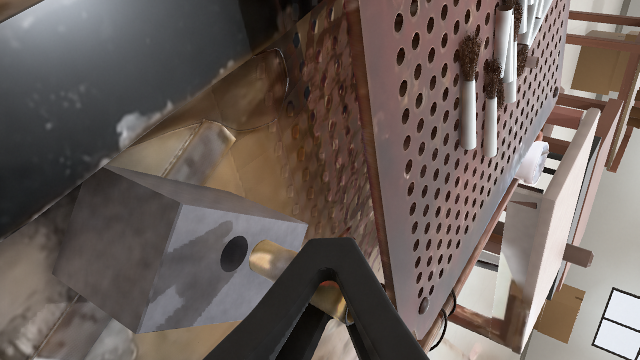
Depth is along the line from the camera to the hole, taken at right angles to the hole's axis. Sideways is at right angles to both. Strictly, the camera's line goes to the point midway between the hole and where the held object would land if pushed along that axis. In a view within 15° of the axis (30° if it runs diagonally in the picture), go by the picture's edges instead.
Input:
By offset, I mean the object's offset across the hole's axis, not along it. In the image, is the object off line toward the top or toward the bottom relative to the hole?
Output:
Toward the top
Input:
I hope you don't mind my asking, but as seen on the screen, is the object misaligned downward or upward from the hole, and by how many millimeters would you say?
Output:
Upward, 3 mm
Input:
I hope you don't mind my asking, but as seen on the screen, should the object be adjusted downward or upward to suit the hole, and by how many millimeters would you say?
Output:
Downward, 3 mm
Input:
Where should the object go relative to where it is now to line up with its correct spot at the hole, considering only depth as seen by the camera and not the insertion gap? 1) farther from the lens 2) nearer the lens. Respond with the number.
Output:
2
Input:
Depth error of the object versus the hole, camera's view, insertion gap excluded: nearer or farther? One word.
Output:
farther
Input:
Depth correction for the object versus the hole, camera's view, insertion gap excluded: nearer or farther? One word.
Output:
nearer
